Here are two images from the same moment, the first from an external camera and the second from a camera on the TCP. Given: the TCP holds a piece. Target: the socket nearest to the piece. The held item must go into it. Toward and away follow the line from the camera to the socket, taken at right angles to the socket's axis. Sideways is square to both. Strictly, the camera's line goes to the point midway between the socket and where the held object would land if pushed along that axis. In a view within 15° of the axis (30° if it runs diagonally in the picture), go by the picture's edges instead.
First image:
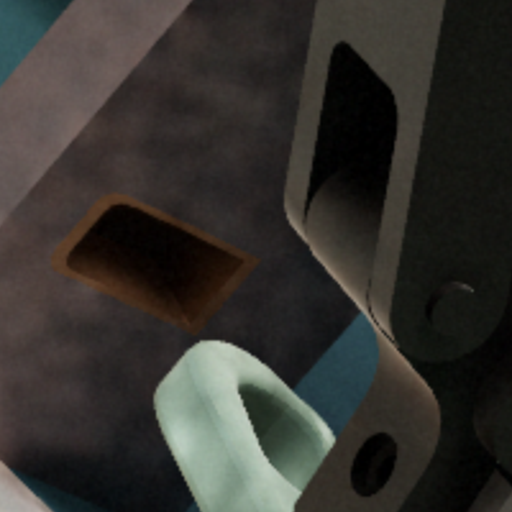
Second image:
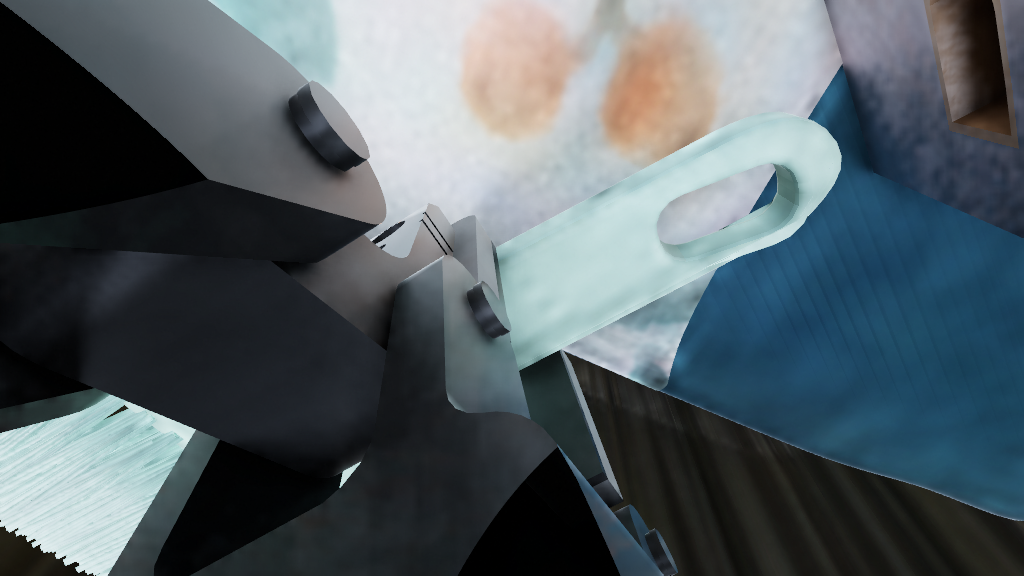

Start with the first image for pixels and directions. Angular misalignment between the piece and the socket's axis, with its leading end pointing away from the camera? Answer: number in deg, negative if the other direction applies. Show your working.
If it were straight, the piece would be seen about 45° from end-on
It's seen about 43° from end-on
Its tail end leans 45 - 43 = 2° closer to the camera, so its leading end points farther from the camera
=> +2

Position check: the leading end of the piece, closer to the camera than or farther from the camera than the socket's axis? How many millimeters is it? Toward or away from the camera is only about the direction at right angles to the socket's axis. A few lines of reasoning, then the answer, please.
The first image: leading end at (209, 369), socket at (153, 261)
The second image: leading end at (827, 142), socket at (969, 64)
Let g be the gap along the axis, d the offset away from the first image's camera, and s the offset to the right in the first image
s ≈ -0.2 mm
In the first image it looks 12.7 mm out along the axis: 0.7 g + 0.72 d = 12.7
In the second image it looks 0.1 mm across the axis (down is positive): 0.56 d + 0.83 s = 0.1
Solving: g = 17.7 mm, d = 0.5 mm
=> Farther, 0.5 mm

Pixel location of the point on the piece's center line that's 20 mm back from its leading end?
(272, 484)

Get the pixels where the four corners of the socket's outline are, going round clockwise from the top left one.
(116, 197), (245, 259), (189, 324), (59, 264)

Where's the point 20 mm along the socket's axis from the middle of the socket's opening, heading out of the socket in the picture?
(216, 378)

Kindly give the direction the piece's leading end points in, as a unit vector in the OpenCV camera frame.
[-0.31, -0.55, 0.77]

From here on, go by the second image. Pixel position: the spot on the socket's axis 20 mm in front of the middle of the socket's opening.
(812, 149)

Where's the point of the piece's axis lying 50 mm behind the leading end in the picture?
(531, 295)

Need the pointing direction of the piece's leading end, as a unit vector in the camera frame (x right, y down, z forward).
[0.85, -0.45, -0.27]

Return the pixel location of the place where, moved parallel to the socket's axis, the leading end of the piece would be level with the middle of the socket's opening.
(967, 66)

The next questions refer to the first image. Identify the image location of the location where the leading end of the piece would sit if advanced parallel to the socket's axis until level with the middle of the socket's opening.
(153, 264)
